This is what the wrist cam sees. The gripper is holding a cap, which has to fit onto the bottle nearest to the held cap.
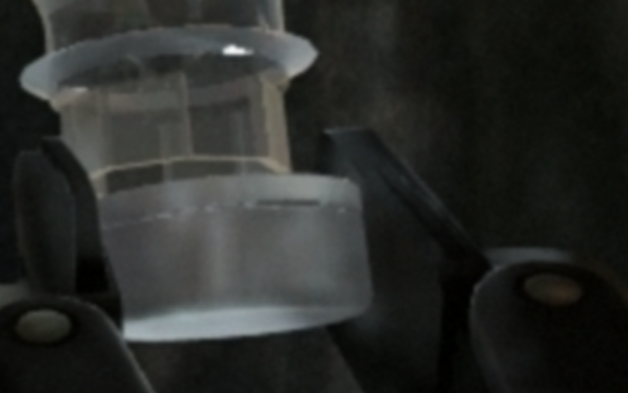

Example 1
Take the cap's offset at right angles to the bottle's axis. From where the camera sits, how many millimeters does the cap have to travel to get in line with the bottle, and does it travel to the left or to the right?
3.4 mm, to the left
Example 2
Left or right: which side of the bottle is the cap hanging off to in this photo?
right
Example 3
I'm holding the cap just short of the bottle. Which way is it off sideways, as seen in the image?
Right.
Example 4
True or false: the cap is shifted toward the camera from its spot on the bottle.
True
